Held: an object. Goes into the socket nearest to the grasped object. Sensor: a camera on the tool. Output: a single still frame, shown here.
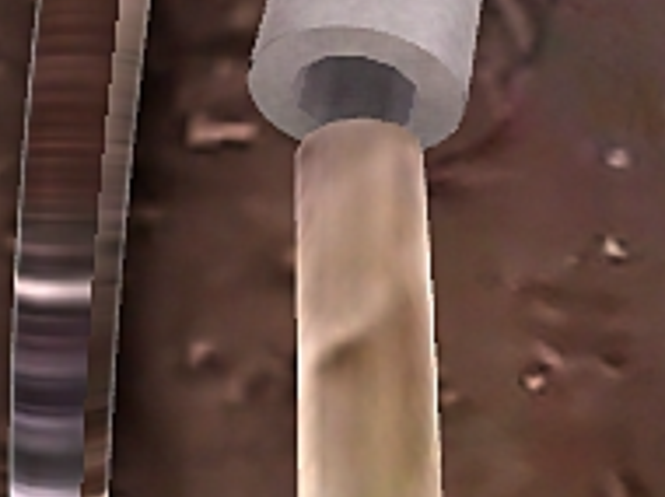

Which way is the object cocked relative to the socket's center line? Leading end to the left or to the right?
left
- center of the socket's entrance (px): [355, 96]
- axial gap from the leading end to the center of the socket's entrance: 11.3 mm
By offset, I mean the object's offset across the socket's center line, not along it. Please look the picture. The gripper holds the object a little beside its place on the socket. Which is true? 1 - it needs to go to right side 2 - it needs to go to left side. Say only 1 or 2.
2
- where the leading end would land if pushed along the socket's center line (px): [370, 98]
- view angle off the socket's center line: 50.5 degrees
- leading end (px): [359, 154]
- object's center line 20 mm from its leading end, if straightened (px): [338, 264]
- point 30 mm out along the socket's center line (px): [323, 253]
